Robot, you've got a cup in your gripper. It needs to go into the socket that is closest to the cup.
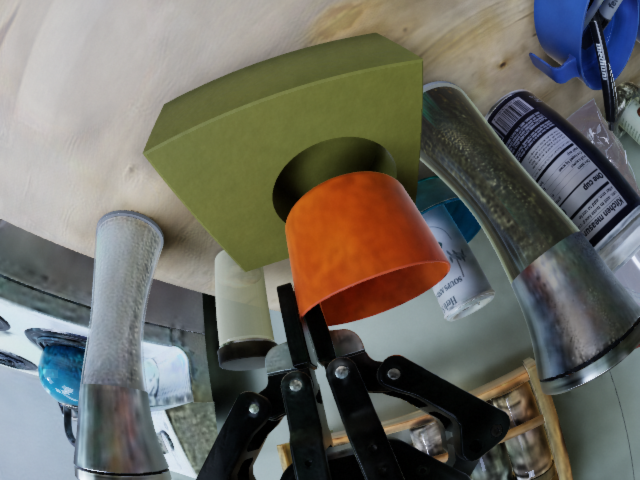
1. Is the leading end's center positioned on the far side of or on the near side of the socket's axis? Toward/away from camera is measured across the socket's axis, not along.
far side
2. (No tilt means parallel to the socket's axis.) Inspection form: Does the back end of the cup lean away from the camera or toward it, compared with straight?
The back end leans 6° away from the camera.
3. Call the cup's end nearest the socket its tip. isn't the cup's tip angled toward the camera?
yes
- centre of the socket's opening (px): (337, 191)
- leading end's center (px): (344, 210)
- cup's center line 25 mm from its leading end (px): (360, 251)
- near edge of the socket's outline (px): (316, 143)
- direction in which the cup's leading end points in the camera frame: [-0.27, -0.84, 0.47]
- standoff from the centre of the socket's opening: 11 mm
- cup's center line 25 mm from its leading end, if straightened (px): (359, 248)
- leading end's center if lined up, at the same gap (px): (343, 206)
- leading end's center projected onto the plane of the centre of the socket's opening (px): (338, 195)
